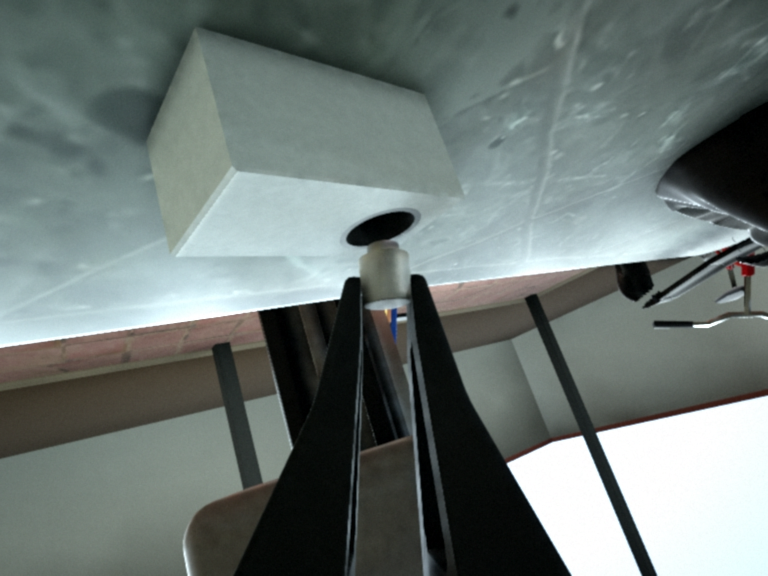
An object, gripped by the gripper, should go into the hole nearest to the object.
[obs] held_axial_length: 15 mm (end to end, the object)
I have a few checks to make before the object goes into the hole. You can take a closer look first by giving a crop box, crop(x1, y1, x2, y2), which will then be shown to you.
crop(320, 170, 490, 340)
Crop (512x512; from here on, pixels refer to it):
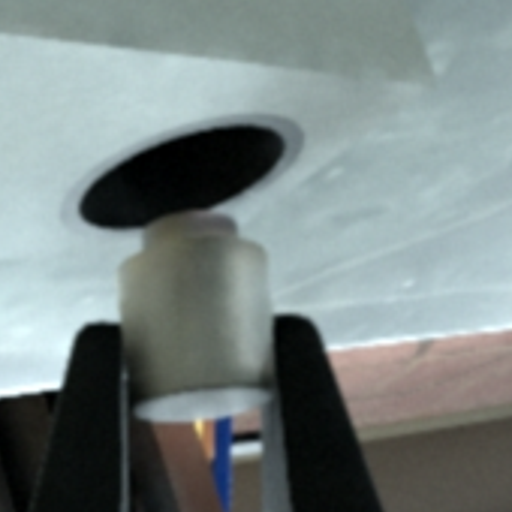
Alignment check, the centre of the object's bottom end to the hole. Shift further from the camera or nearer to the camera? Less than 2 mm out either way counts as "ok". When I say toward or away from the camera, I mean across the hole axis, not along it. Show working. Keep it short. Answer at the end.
Leading end at (188, 226), hole at (182, 180)
Gap along the axis ≈ 1.3 mm
Pushed straight in, it lands at (183, 211)
Its miss has a component of 30.0 px further from the camera
Scale that way ≈ 4.68 px/mm
Offset = 30.0 / 4.68 = 6.4 mm
So: nearer
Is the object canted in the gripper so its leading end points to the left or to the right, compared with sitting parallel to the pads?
left
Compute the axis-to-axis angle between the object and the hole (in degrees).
11°
